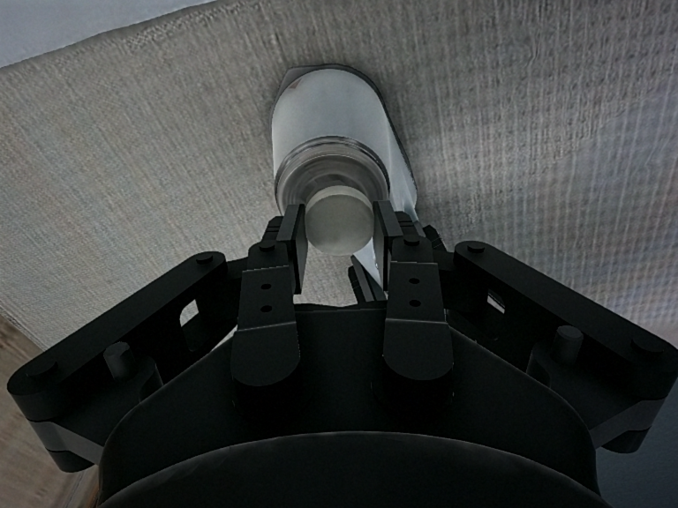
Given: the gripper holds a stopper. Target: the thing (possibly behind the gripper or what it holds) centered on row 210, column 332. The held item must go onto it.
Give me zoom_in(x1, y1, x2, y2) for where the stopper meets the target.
zoom_in(290, 150, 410, 270)
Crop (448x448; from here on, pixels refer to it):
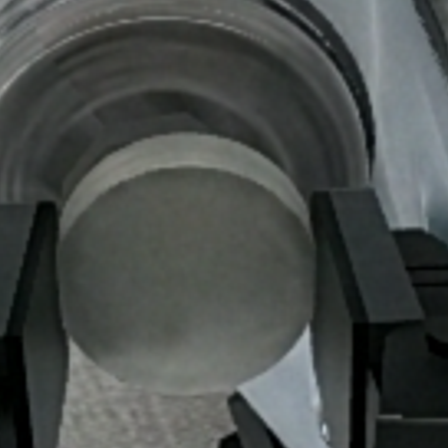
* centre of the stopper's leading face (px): (185, 252)
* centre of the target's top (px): (161, 224)
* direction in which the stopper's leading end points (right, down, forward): [-0.02, -0.56, 0.83]
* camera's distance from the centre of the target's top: 17.2 cm
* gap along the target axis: 7.2 mm
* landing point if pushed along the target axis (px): (183, 221)
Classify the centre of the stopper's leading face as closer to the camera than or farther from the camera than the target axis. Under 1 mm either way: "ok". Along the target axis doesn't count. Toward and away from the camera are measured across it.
ok
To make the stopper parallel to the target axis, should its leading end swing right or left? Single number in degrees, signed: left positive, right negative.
0
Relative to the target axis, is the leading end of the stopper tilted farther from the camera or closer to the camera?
farther
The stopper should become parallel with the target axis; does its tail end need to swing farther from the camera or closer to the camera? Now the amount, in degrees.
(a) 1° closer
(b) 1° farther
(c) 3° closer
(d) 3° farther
d
